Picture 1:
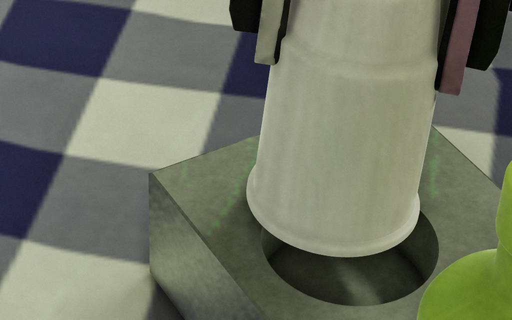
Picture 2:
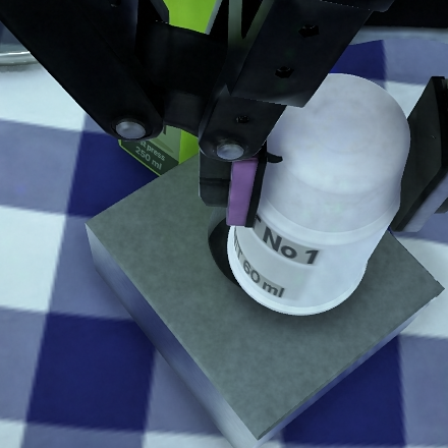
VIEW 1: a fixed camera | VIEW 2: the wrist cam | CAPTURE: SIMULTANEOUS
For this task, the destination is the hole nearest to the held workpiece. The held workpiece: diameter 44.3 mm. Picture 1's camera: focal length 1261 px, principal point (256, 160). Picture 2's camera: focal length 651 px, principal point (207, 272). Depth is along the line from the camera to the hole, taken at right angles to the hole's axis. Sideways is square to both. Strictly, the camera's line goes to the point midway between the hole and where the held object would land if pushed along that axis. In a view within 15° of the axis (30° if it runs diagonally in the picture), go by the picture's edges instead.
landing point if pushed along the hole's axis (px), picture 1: (330, 217)
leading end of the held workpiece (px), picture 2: (296, 248)
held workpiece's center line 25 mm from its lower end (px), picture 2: (309, 214)
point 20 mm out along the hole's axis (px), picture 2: (286, 205)
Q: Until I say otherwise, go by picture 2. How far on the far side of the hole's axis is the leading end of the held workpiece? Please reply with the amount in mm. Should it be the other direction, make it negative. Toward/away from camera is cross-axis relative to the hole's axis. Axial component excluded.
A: -5.2
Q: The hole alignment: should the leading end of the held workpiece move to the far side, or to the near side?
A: far side
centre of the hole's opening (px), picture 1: (349, 240)
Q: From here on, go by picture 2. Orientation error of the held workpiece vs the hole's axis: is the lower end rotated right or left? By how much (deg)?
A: 1° right
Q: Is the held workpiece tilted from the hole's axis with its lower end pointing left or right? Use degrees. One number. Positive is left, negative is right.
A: -1
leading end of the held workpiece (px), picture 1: (332, 200)
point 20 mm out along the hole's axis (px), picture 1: (357, 181)
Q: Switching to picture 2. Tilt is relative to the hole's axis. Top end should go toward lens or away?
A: away
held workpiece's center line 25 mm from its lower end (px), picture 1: (346, 120)
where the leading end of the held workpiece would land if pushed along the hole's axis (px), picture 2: (293, 257)
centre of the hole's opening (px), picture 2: (275, 235)
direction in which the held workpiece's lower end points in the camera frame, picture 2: [-0.02, 0.35, 0.94]
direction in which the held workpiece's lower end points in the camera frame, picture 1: [-0.10, 0.79, 0.60]
